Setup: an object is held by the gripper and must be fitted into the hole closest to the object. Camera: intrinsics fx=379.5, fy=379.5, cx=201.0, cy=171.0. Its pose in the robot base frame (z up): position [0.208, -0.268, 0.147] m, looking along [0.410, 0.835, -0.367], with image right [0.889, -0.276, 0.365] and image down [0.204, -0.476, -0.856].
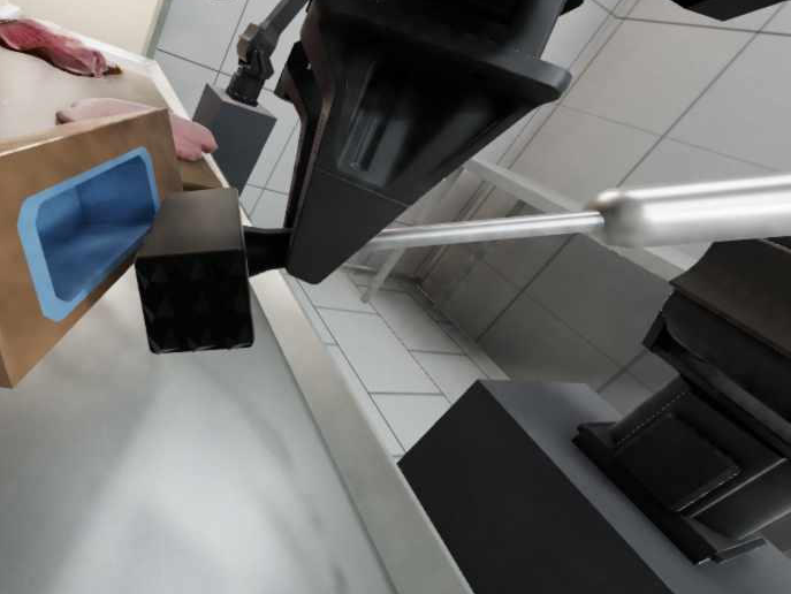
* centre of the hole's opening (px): [109, 215]
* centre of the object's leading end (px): [158, 258]
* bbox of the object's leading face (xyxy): [130, 192, 175, 358]
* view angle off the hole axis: 56 degrees
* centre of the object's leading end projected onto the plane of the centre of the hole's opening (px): [116, 259]
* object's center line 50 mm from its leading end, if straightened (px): [307, 257]
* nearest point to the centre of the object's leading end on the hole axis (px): [152, 213]
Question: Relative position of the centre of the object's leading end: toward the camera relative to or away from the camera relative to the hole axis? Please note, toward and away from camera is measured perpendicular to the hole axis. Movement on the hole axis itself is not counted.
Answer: away
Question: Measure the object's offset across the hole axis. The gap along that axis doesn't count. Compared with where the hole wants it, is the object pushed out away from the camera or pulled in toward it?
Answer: Pushed out
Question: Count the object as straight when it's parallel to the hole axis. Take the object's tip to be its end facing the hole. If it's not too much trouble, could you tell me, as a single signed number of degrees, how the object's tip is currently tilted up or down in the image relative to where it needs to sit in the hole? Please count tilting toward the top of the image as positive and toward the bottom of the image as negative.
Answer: -3°
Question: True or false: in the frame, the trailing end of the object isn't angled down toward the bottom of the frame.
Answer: True
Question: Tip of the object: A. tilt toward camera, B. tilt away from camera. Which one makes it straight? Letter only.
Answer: B
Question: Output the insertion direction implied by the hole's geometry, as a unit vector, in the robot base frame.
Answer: [-0.68, 0.50, -0.54]
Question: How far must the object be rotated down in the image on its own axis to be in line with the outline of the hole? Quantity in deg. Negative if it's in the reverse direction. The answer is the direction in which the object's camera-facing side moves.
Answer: 0
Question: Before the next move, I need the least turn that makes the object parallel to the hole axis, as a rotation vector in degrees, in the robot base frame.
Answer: [5, -7, -12]
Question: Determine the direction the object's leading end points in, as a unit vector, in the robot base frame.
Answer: [-0.83, 0.29, -0.48]
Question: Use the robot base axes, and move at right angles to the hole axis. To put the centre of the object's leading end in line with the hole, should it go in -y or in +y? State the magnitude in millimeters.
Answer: +y, 6.9 mm
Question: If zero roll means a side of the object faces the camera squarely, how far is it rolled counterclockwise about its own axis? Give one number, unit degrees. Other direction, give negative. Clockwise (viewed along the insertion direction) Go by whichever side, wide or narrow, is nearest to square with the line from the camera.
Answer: +26
